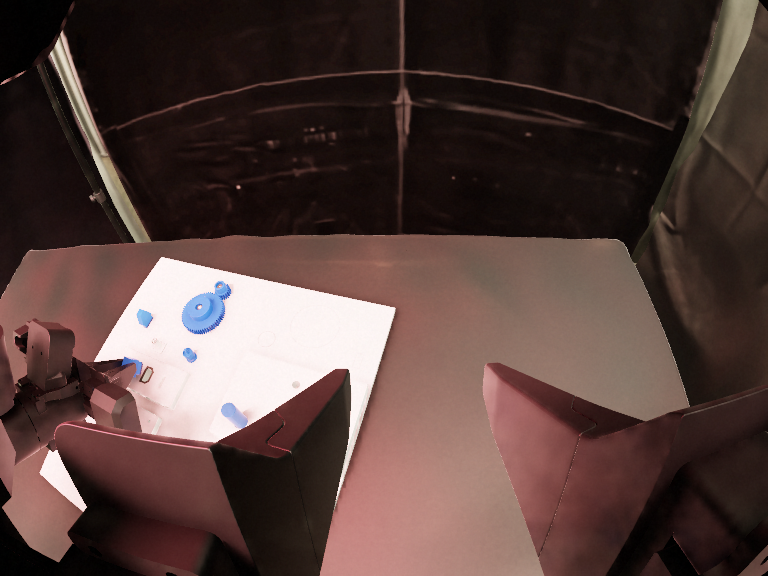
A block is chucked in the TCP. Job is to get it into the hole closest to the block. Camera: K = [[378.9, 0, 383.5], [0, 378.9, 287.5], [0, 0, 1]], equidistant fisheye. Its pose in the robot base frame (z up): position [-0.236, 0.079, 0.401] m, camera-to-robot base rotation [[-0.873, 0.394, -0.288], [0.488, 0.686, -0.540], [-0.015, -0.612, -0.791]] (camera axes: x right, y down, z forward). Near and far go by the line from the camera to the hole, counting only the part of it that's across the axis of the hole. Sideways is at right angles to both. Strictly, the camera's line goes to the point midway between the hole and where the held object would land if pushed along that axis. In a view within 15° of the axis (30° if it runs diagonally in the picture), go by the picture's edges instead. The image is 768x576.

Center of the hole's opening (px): [147, 375]
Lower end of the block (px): [139, 368]
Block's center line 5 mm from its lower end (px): [137, 368]
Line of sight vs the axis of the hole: 42°
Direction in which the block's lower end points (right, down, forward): [0.12, 0.27, 0.95]
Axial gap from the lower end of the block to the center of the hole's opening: 19 mm
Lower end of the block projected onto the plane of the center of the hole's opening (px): [147, 375]
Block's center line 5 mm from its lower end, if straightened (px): [137, 366]

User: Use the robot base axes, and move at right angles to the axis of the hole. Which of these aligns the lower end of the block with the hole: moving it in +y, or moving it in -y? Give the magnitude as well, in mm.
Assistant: 0 mm

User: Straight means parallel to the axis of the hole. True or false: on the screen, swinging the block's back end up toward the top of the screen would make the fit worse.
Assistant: False

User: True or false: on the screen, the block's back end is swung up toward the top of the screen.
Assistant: False

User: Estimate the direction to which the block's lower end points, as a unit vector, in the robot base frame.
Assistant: [-0.28, -0.27, -0.92]

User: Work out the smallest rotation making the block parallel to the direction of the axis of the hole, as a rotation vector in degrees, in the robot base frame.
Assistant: [16, -16, 0]
